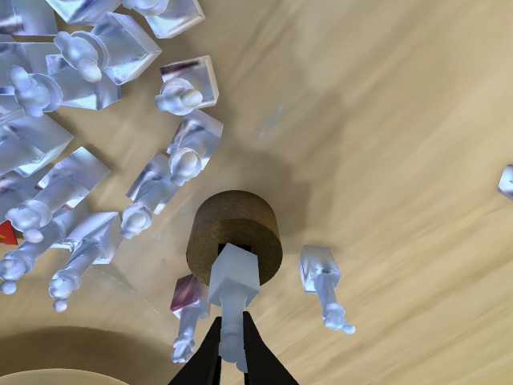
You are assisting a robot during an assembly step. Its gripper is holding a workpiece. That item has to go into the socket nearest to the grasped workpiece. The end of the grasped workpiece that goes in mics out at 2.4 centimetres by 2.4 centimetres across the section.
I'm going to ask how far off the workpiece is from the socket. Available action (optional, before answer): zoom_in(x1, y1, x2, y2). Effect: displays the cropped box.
zoom_in(160, 215, 330, 385)
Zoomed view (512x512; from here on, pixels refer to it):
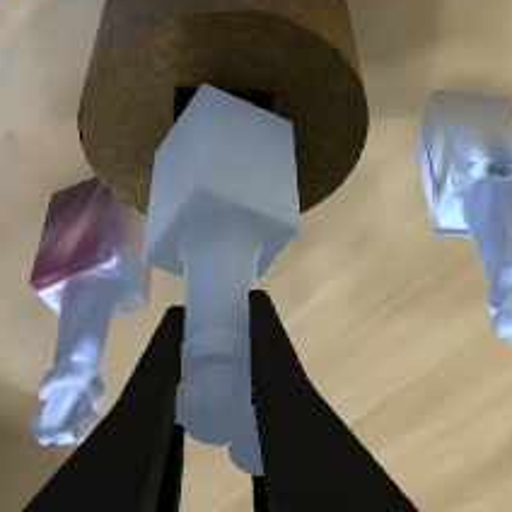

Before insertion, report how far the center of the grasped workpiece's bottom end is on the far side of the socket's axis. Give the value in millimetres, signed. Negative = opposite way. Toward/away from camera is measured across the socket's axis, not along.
2

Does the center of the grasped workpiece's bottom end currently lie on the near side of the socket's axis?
no

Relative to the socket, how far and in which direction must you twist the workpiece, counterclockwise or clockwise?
Twist it 25° counterclockwise.

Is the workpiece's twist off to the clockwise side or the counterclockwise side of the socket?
clockwise

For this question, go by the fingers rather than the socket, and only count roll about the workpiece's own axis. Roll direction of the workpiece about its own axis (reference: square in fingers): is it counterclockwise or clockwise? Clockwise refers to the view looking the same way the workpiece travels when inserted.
clockwise

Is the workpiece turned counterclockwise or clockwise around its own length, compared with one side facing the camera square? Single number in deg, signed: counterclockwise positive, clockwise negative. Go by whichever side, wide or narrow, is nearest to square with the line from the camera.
-28
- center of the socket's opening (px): x=224, y=130
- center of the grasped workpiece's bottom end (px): x=223, y=136
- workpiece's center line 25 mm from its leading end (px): x=221, y=216
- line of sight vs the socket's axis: 41 degrees

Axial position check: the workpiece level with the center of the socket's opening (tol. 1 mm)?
yes
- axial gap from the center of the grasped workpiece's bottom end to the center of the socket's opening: 0 mm
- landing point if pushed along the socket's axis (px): x=223, y=135
